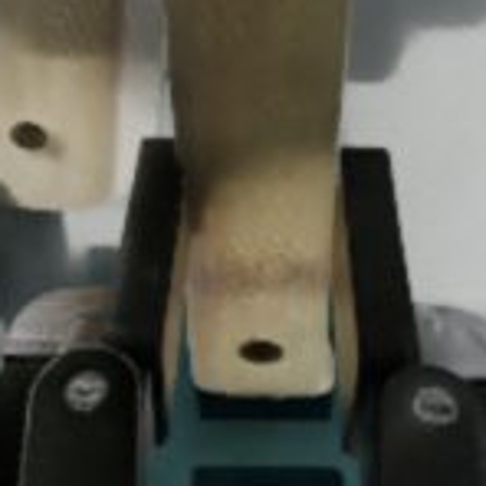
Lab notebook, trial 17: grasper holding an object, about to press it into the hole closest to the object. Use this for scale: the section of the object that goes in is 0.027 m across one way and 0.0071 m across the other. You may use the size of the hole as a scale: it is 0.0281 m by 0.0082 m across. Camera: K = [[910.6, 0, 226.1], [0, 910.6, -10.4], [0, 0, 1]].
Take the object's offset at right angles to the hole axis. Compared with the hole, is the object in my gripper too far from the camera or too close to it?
It's too far from the camera.
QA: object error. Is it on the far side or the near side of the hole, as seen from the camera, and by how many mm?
Far side, 1.7 mm
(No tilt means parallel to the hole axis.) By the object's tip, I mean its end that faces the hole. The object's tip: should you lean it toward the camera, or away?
toward
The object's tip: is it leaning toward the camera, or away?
away
